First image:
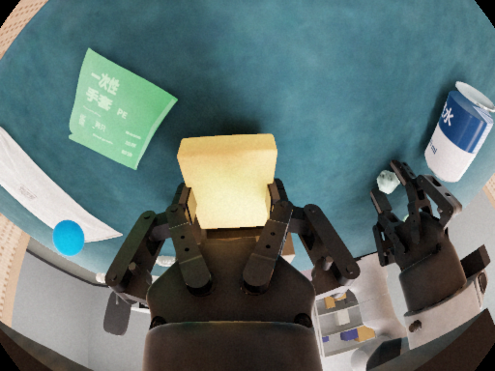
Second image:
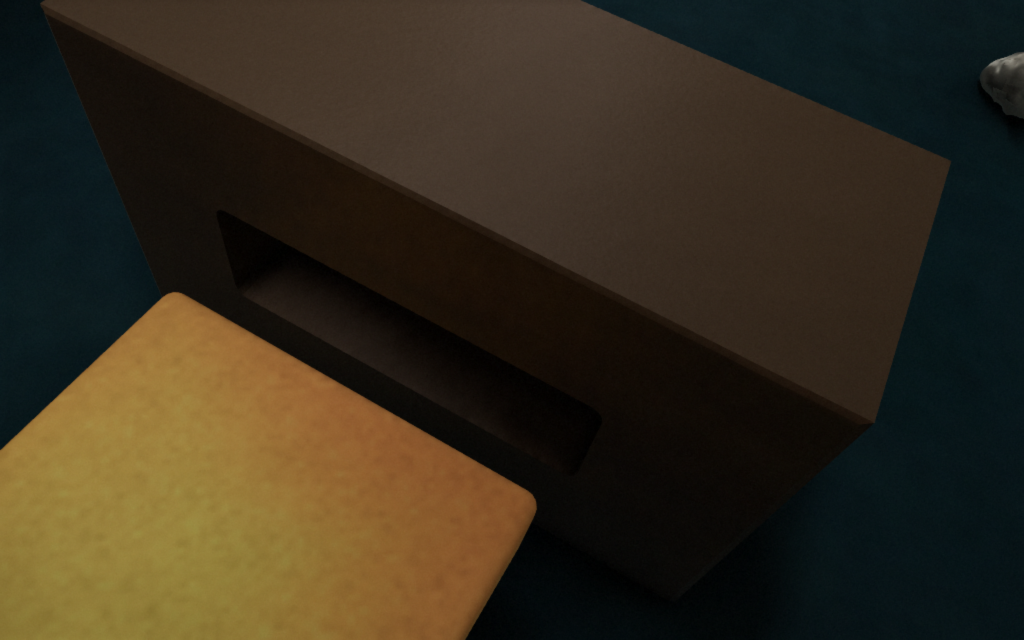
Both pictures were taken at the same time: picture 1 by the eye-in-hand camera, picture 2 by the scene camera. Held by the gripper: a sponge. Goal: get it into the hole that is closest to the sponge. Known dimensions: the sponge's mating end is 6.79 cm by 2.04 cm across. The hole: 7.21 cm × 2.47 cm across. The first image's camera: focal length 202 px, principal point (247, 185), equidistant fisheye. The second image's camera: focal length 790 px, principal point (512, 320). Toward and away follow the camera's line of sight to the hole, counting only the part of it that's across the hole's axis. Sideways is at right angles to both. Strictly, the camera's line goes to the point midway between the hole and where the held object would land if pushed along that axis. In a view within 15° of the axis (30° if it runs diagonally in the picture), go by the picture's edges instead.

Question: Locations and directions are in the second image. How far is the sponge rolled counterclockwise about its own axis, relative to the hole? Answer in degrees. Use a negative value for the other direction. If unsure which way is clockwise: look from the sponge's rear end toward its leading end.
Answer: -1.4
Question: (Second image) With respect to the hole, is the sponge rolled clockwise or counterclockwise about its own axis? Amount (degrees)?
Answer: clockwise, 1.4°
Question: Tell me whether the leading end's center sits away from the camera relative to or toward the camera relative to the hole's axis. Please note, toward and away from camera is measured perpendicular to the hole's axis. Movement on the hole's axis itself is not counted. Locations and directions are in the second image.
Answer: away
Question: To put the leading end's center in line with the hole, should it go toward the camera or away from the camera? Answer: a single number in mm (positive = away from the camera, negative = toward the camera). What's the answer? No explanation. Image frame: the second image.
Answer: -2.4
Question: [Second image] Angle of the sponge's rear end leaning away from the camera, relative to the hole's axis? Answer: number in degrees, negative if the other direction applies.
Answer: 0.3
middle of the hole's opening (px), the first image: (233, 227)
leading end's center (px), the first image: (233, 219)
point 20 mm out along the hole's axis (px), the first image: (232, 218)
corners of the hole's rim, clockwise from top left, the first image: (201, 219), (265, 215), (268, 235), (201, 239)
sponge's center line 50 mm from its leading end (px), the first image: (229, 189)
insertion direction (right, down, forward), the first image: [0.00, 0.64, 0.77]
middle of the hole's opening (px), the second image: (398, 346)
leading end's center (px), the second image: (351, 413)
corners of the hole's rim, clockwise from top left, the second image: (213, 205), (605, 414), (574, 479), (237, 292)
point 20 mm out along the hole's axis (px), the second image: (328, 438)
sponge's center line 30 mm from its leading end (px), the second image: (228, 575)
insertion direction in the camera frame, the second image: [0.47, -0.69, 0.54]
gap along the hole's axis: 13.6 mm
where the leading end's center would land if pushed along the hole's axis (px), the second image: (397, 353)
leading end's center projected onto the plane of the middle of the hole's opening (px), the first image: (233, 225)
